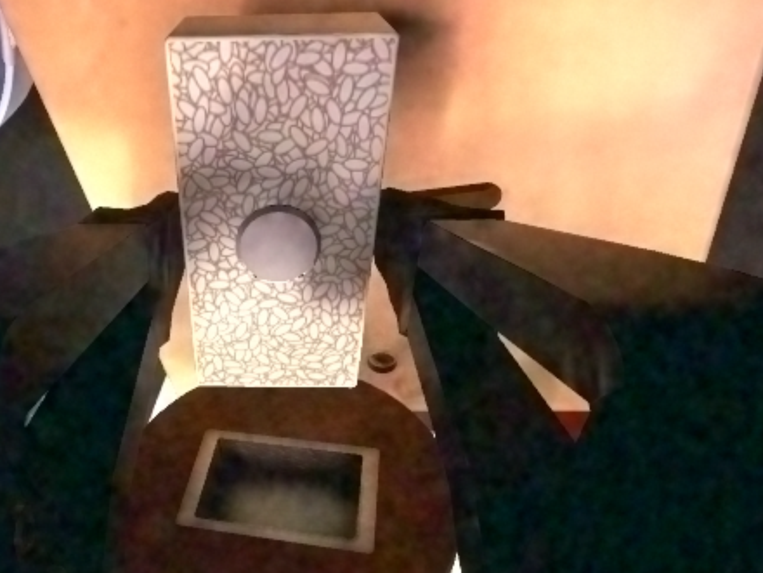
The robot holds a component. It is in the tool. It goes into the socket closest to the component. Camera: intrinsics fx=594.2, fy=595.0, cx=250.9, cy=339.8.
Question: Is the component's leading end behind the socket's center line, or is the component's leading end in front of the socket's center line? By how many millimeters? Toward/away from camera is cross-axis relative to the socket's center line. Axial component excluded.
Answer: behind, 20.3 mm
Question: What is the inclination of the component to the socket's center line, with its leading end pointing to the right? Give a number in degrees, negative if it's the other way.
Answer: -4
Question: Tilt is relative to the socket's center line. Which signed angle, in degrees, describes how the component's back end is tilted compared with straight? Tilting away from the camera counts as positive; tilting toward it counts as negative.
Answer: +6°
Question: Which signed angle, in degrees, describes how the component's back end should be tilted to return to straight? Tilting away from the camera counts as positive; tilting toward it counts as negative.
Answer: -6°
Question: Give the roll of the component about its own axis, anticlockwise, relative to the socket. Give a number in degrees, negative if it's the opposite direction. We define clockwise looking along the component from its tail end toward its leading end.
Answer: 10
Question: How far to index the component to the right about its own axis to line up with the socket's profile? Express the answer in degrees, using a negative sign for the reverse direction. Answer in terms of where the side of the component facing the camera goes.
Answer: -10
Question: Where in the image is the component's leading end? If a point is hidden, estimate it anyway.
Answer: (276, 357)
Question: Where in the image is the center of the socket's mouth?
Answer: (281, 484)
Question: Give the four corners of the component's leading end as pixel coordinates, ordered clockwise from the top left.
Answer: (205, 330), (347, 331), (357, 389), (196, 387)
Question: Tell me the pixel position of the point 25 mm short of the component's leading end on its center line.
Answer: (277, 263)
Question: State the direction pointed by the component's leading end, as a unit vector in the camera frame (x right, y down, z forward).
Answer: [0.01, 0.81, 0.58]
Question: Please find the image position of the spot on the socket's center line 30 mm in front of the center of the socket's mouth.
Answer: (275, 398)
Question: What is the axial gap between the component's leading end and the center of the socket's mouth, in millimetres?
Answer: 21.9 mm
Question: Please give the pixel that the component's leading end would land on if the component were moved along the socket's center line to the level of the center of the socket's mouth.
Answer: (280, 418)
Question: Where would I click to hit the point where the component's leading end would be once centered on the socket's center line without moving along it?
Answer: (276, 424)
